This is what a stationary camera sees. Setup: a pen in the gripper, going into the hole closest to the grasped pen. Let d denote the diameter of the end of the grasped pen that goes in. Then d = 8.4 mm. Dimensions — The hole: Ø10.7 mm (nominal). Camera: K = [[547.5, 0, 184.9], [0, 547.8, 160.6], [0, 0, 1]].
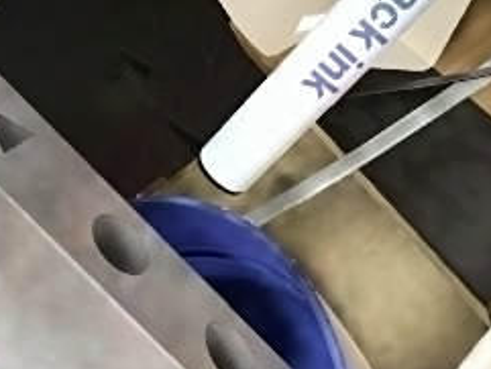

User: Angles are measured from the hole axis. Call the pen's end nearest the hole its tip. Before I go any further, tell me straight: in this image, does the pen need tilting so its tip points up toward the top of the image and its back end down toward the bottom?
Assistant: Yes
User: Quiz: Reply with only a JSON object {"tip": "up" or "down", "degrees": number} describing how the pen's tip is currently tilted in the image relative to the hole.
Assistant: {"tip": "down", "degrees": 5}
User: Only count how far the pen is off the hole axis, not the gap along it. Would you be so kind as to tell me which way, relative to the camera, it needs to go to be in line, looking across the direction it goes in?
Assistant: Toward the camera
